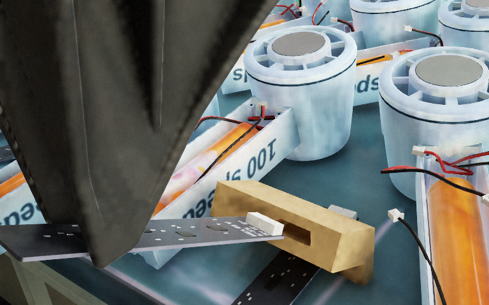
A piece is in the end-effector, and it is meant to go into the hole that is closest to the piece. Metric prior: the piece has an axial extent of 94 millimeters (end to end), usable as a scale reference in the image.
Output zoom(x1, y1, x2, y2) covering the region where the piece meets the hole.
zoom(110, 85, 330, 305)
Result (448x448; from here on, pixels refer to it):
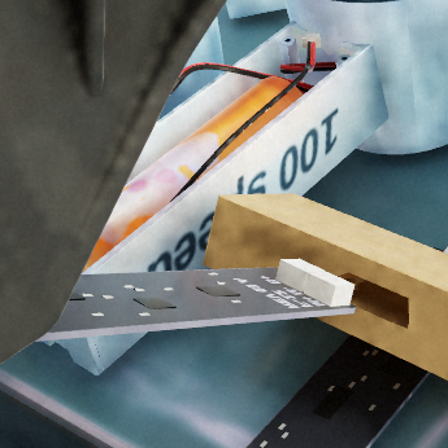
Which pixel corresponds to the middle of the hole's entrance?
[364, 294]
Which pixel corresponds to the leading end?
[318, 279]
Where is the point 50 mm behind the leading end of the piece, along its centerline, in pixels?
[89, 290]
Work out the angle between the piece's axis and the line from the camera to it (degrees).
40°
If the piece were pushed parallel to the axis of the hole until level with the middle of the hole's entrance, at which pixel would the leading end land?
[360, 274]
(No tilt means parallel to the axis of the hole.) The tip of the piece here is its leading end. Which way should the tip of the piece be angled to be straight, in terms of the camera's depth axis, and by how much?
Away from the camera, 4°
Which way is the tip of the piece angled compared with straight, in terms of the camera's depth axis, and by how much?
Toward the camera, 4°
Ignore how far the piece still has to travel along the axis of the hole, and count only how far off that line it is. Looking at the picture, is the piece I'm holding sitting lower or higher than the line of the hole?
higher
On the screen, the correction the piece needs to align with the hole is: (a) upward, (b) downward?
(b) downward
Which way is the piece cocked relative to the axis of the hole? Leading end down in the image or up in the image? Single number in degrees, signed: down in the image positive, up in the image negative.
3
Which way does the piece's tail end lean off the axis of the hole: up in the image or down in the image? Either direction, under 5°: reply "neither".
neither
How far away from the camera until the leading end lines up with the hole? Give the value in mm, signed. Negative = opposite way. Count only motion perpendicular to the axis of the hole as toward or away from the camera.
-0.4
